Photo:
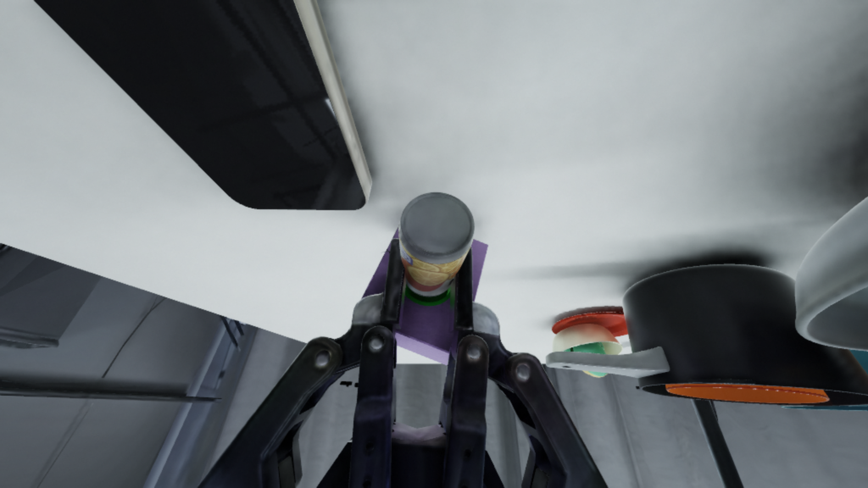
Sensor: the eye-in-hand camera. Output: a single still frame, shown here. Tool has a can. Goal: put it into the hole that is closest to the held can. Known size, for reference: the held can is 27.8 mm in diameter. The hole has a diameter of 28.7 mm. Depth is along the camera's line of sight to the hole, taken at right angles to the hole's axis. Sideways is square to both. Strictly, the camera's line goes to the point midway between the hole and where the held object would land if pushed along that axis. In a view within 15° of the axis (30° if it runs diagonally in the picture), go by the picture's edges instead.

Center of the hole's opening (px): (427,276)
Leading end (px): (428,271)
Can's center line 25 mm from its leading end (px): (432,252)
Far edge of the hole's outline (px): (437,256)
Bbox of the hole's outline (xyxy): [401, 253, 452, 302]
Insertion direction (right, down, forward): [-0.22, 0.51, 0.83]
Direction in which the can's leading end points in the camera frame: [-0.08, 0.44, 0.90]
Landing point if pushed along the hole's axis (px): (426,276)
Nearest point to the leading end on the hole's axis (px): (430,271)
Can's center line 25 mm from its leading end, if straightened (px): (440,247)
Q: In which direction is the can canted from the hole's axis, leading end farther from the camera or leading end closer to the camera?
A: Farther
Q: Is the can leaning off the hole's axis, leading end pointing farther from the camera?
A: Yes
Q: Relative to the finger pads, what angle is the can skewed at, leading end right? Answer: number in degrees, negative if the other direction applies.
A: 0
